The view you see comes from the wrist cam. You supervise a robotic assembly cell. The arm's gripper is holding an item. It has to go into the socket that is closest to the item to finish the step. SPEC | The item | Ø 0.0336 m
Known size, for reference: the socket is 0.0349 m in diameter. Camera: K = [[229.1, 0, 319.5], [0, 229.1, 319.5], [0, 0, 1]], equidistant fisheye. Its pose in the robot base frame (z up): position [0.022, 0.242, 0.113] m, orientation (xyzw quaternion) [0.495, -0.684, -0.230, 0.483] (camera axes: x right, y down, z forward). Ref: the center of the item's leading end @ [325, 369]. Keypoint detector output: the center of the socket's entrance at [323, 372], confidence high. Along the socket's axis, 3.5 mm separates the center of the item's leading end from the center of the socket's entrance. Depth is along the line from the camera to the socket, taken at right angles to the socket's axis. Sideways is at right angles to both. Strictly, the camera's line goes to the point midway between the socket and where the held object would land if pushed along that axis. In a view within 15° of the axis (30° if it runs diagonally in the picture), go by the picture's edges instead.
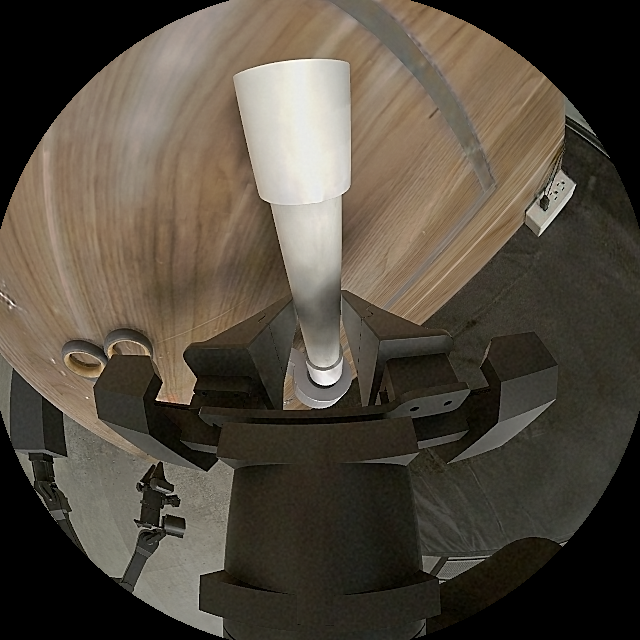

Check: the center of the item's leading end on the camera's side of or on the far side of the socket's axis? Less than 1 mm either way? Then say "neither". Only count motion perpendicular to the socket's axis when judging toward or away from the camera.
far side

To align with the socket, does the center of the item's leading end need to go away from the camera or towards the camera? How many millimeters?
towards, 2.6 mm

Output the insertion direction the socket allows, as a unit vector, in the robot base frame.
[-0.98, 0.20, 0.00]

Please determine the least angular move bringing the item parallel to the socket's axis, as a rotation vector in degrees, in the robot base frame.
[-1, -5, -10]

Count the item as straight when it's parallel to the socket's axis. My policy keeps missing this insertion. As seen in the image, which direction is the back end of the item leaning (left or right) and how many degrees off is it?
Left, 11 degrees

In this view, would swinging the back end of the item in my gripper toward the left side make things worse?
Yes

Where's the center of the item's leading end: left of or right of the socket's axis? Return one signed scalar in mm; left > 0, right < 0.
-0.9
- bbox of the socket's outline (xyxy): [306, 357, 339, 388]
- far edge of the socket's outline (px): [329, 359]
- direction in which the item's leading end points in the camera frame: [0.06, 0.54, 0.84]
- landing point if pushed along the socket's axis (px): [325, 371]
